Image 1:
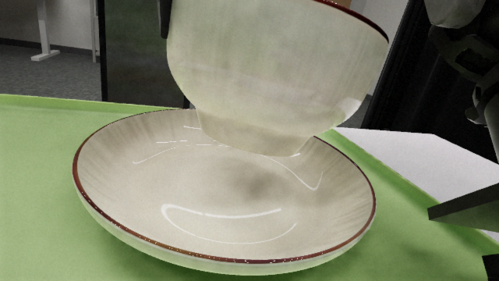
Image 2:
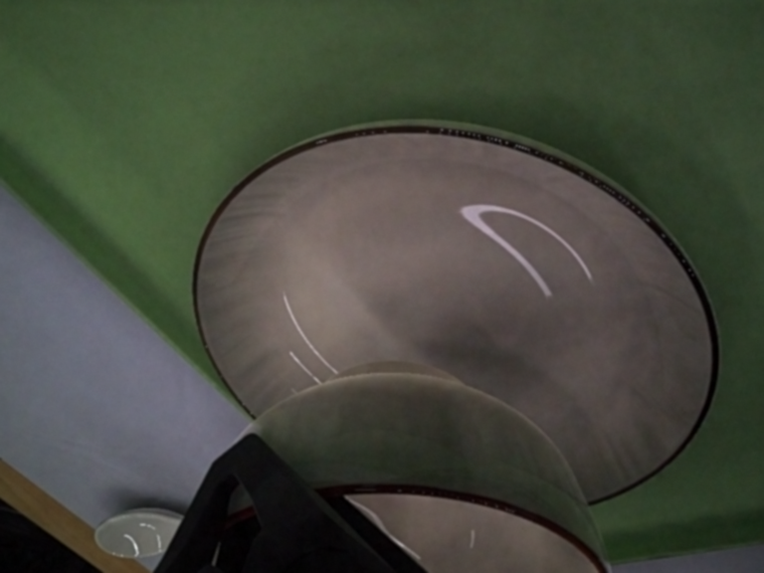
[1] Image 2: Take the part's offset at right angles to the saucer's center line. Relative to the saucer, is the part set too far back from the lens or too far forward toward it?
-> Too far back from the lens, 12.9 mm.

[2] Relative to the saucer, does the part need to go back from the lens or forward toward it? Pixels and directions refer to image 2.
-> Forward toward the lens, 12.9 mm.

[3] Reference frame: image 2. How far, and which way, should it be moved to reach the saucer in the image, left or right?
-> 7.7 mm right

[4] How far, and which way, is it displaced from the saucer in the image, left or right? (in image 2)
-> 7.7 mm left

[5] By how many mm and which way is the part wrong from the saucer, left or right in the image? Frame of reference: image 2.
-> 7.7 mm left

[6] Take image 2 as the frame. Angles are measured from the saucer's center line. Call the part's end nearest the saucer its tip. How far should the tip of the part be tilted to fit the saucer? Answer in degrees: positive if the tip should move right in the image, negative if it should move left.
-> +10°
